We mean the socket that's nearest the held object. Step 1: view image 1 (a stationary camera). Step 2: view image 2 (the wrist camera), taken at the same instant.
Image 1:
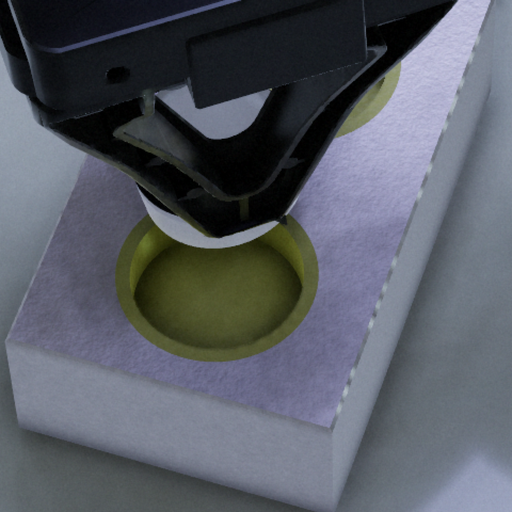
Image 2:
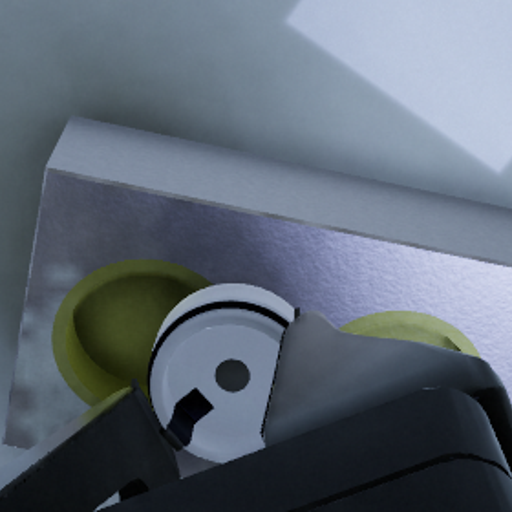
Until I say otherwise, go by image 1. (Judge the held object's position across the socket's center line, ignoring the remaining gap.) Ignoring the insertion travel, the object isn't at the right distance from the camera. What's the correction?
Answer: Bring it closer to the camera.

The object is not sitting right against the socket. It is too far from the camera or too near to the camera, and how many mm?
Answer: Too far from the camera, by 15 mm.

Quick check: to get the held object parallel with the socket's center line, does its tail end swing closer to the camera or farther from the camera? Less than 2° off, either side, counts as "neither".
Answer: neither

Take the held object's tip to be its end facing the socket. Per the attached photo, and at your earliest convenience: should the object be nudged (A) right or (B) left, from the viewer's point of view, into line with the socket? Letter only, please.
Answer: B

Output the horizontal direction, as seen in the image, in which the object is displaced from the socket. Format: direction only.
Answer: right

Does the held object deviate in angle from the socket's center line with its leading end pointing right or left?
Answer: Right
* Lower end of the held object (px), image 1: (224, 178)
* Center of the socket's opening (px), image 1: (216, 274)
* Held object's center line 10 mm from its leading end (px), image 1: (210, 145)
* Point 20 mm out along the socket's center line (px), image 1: (212, 206)
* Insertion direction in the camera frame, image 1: [0.05, 0.50, 0.86]
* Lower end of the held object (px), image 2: (234, 360)
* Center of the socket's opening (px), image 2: (147, 344)
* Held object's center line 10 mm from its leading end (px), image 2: (231, 382)
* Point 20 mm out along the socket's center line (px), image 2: (136, 411)
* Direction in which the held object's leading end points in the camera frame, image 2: [0.05, -0.22, 0.97]
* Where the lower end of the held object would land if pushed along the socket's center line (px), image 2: (234, 343)
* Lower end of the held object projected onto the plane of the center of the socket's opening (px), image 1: (225, 196)

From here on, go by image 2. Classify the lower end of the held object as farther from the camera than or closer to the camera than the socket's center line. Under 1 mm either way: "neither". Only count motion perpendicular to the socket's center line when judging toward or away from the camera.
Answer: Closer

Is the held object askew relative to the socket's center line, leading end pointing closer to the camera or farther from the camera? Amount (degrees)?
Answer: Farther, 10°

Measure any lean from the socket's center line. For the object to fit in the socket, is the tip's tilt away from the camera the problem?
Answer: Yes
